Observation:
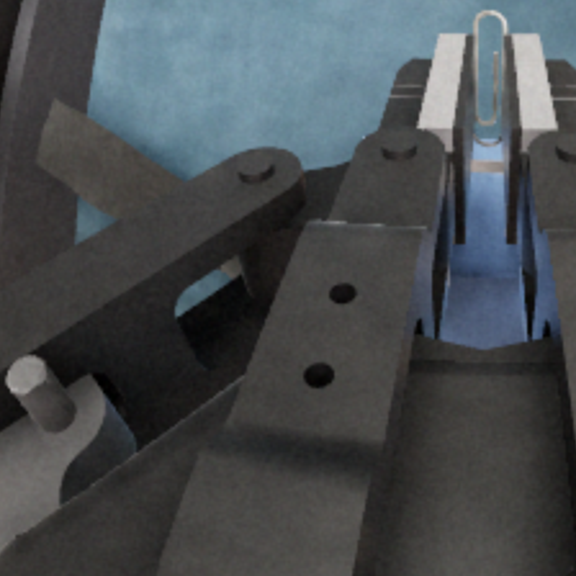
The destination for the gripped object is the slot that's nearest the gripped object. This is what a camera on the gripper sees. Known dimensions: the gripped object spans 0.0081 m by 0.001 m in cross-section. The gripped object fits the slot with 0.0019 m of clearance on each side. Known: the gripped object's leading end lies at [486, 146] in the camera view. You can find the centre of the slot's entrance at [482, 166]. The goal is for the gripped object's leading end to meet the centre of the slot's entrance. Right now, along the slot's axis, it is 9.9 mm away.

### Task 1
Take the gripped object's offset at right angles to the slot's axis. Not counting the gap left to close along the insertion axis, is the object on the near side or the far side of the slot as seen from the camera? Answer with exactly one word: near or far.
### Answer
near
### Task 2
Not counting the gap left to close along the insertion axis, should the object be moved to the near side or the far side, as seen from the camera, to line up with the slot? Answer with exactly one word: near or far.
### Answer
far
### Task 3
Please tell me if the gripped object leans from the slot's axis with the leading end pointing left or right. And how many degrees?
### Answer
0 degrees
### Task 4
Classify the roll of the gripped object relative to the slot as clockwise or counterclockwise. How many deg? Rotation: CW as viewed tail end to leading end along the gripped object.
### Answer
Unclear from this view: probably between 23 degrees clockwise and 9 degrees counterclockwise. A closer look or another angle would help.
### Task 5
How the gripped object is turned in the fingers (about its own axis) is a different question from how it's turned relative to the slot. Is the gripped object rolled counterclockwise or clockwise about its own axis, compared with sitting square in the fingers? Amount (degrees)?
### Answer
Unclear from this view: probably between 42 degrees clockwise and 10 degrees clockwise. A closer look or another angle would help.
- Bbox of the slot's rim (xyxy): [456, 160, 508, 172]
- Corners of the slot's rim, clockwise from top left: [458, 160], [508, 161], [508, 172], [456, 170]
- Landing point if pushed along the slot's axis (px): [485, 185]
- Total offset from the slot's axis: 8 mm
